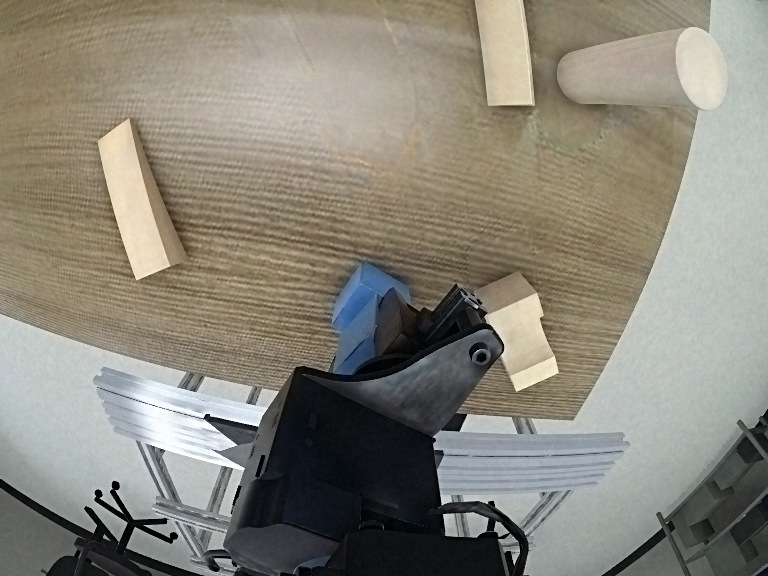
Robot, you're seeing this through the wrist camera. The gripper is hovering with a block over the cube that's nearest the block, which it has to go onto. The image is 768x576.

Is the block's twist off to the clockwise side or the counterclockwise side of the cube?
clockwise

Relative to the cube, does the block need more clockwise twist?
No.

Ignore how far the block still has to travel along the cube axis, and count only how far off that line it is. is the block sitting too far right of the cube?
yes

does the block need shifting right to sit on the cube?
no
